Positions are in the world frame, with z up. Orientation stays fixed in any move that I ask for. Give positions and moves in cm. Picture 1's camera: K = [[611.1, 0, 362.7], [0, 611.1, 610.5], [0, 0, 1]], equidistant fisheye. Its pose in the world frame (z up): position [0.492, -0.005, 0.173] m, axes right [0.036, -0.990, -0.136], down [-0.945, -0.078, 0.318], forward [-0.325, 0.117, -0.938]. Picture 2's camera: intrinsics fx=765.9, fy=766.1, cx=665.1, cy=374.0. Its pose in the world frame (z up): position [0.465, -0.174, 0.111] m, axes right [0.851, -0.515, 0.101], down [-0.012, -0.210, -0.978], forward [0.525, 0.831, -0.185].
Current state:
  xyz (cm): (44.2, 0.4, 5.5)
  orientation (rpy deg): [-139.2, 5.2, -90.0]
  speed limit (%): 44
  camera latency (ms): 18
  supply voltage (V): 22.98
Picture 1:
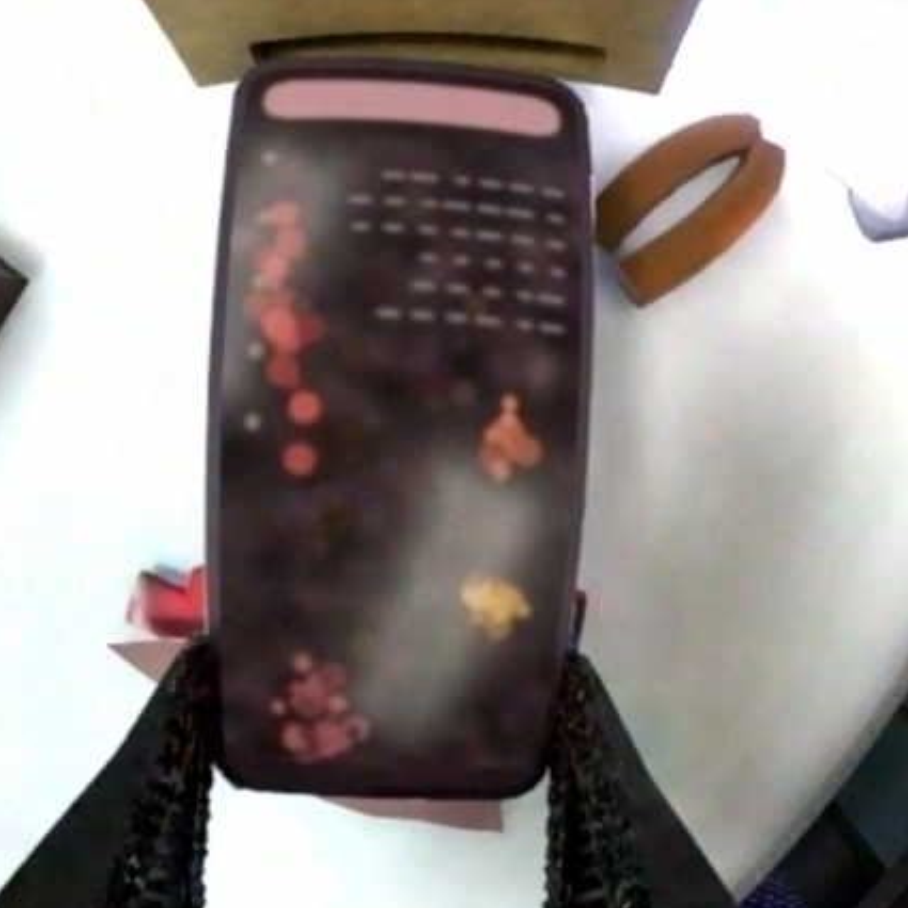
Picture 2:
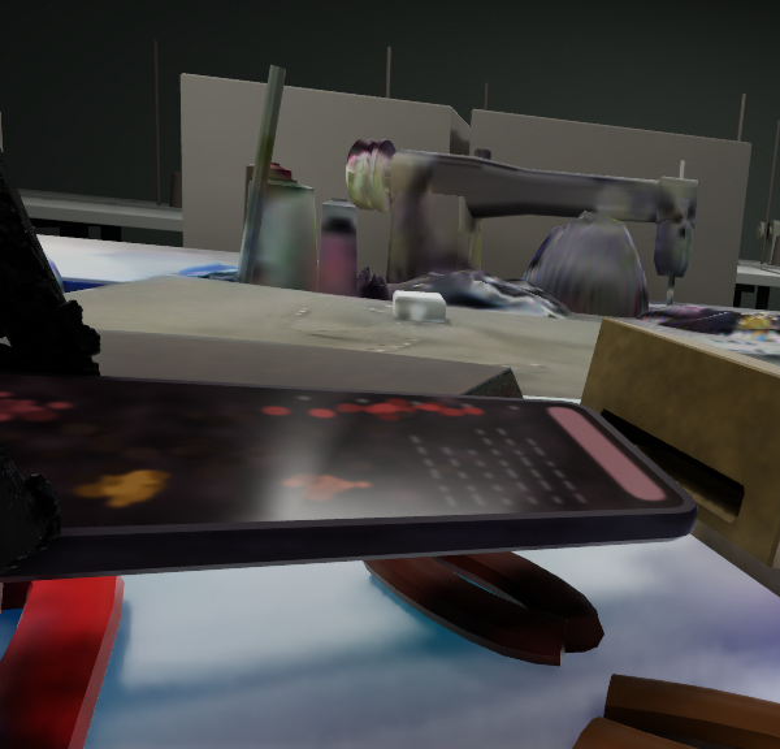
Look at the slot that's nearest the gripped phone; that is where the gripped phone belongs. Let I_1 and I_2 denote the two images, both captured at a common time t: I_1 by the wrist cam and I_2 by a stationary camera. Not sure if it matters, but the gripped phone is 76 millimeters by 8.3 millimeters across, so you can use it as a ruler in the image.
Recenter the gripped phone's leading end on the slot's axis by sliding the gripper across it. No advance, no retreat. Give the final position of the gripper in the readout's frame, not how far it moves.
(44.2, 0.1, 5.7)

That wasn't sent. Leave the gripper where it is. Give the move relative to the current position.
(0.0, 0.0, 0.0)
